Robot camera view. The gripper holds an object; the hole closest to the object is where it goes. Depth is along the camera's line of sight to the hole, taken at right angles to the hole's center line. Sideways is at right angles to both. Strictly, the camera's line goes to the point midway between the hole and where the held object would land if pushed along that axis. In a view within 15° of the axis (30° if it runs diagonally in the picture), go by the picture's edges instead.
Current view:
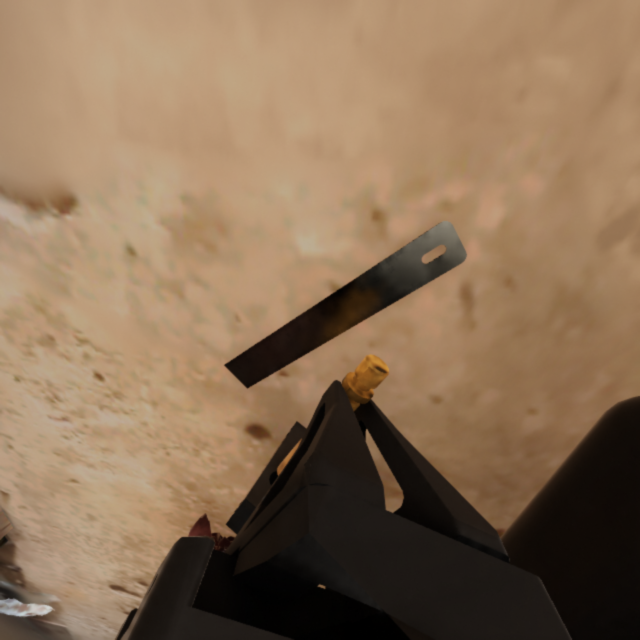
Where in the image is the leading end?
(284, 471)
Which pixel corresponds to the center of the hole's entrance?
(277, 480)
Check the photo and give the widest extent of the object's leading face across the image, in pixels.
17
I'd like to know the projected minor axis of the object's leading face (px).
14
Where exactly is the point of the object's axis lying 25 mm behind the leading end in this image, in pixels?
(301, 452)
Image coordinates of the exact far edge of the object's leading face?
(288, 466)
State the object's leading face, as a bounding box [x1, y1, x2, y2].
[276, 463, 291, 480]
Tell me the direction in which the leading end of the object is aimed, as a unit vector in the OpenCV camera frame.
[-0.49, 0.76, 0.43]
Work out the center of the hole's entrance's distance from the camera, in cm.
20.5 cm
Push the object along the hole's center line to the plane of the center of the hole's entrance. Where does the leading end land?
(278, 478)
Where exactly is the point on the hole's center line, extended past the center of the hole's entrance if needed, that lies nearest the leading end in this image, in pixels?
(282, 473)
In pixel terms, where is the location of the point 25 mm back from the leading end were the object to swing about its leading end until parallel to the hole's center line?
(300, 451)
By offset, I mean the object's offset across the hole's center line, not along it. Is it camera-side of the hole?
No.
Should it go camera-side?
Yes.
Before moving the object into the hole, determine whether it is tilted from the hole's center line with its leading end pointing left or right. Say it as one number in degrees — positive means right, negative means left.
-1
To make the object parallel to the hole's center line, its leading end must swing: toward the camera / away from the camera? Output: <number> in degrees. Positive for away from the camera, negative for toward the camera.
0
